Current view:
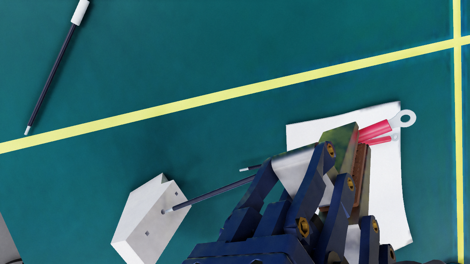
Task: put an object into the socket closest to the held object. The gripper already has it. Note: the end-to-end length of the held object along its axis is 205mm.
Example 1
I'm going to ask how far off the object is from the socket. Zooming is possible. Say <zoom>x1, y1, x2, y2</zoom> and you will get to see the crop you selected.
<zoom>110, 150, 210, 250</zoom>
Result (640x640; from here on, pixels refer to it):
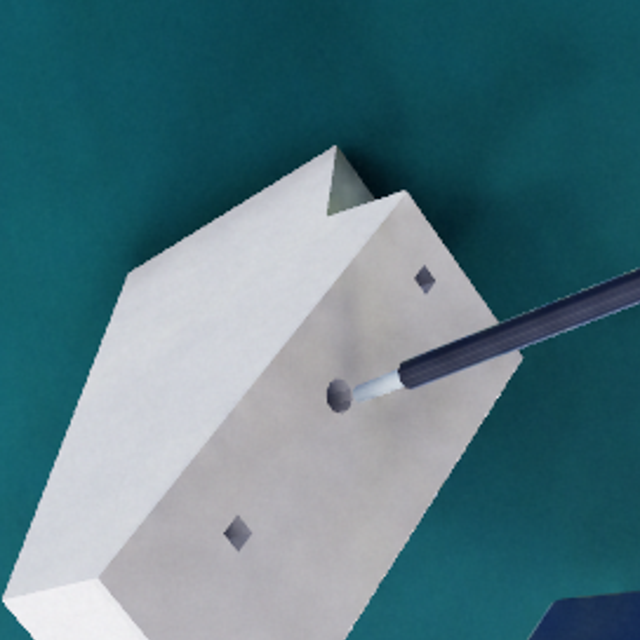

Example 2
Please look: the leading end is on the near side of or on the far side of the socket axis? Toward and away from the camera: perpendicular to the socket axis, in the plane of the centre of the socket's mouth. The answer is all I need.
Far side

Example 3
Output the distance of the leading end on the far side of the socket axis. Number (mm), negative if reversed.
2

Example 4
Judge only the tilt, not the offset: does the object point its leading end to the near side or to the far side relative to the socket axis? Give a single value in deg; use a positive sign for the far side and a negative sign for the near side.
0

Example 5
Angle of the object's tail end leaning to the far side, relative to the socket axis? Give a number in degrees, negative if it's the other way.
0

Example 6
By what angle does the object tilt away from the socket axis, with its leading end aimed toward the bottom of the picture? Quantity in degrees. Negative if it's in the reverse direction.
4

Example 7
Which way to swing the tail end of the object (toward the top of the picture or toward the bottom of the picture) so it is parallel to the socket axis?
Down
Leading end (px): (359, 394)
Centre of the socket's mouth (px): (339, 396)
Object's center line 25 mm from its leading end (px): (488, 344)
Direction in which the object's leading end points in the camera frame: [-0.80, 0.39, 0.46]
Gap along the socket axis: 2 mm
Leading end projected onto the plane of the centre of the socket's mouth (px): (348, 397)
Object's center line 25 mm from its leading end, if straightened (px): (492, 357)
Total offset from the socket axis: 2 mm
